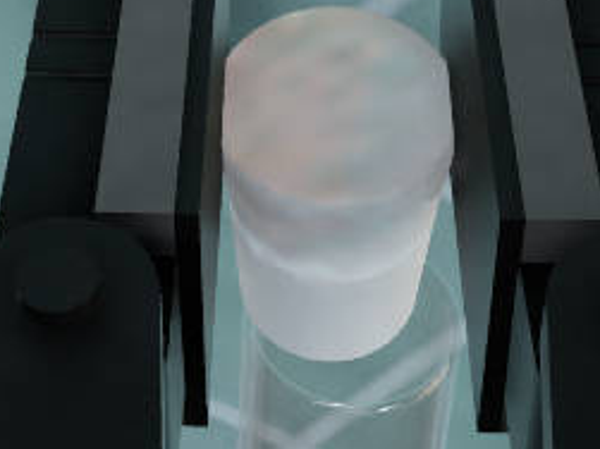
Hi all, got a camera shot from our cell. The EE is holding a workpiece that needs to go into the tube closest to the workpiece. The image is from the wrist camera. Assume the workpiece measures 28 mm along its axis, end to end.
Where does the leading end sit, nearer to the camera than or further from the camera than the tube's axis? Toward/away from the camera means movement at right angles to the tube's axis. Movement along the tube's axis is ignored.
Further
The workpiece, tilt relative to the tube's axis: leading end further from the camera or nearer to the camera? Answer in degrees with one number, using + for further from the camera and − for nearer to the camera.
+8
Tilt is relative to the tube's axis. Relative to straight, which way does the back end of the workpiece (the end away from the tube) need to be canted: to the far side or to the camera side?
Far side
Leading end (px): x=328, y=284
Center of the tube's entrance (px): x=352, y=317
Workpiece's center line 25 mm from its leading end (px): x=335, y=121
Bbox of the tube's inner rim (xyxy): [252, 238, 452, 402]
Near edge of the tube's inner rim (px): x=345, y=402
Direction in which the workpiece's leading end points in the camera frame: [0.02, 0.70, 0.71]
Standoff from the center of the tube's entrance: 2.2 mm
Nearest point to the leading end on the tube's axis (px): x=353, y=301
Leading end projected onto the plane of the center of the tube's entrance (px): x=326, y=300
